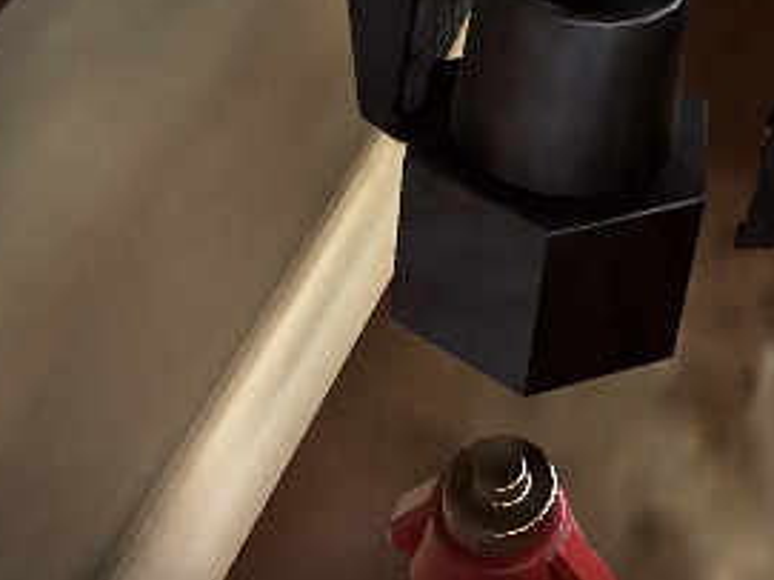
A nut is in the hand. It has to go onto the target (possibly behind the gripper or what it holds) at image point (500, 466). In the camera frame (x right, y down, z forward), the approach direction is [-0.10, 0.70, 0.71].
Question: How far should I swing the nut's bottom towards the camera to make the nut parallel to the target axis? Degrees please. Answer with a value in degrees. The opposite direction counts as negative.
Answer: -13
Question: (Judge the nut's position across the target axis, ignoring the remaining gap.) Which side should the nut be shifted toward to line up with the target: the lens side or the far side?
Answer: the far side
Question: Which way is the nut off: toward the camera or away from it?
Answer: Toward the camera, 3 mm.
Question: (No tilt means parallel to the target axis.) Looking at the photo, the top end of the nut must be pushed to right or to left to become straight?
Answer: left
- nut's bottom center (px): (539, 288)
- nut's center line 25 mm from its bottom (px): (579, 23)
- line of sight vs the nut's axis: 49°
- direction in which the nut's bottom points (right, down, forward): [-0.18, 0.83, 0.53]
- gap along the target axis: 32 mm
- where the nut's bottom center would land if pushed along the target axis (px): (533, 490)
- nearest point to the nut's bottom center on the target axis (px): (501, 261)
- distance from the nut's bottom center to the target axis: 4 mm
